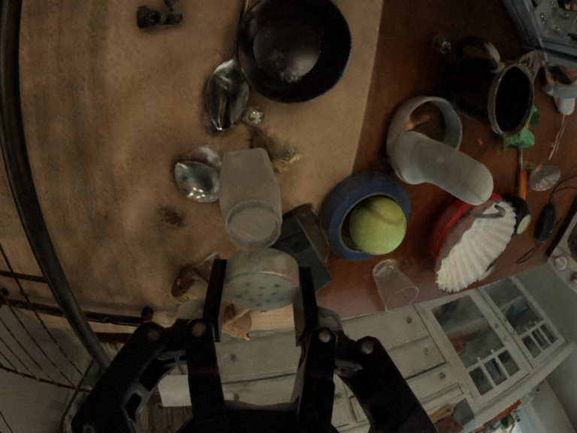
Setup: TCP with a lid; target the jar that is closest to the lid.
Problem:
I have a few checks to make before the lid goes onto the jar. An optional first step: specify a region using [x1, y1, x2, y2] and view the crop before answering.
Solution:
[210, 180, 340, 310]
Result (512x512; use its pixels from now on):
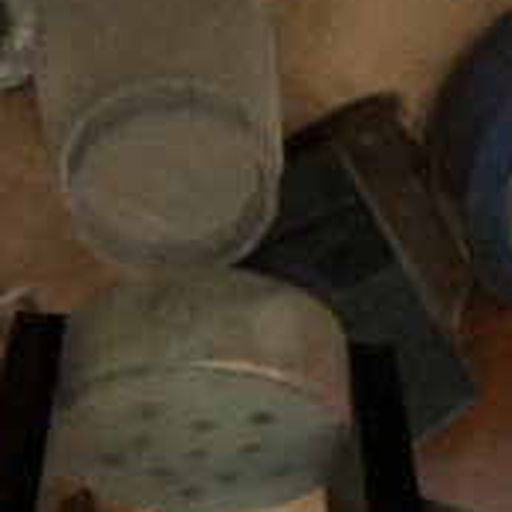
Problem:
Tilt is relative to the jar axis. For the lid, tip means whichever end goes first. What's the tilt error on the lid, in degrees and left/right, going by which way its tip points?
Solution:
8° right
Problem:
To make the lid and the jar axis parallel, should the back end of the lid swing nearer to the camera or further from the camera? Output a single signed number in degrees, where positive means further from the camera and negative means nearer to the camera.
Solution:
-9
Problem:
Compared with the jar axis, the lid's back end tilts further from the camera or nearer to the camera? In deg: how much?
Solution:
9° further
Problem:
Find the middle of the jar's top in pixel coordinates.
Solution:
(174, 201)
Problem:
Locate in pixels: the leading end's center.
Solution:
(199, 354)
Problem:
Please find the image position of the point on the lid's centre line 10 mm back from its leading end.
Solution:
(198, 414)
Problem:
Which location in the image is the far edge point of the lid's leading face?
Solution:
(215, 431)
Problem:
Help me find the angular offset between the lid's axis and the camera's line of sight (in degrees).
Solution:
54
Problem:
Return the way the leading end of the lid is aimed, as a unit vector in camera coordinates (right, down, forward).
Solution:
[-0.05, -0.68, 0.73]
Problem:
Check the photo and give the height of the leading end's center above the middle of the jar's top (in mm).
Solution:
36.5
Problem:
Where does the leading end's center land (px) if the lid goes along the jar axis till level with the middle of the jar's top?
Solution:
(175, 201)
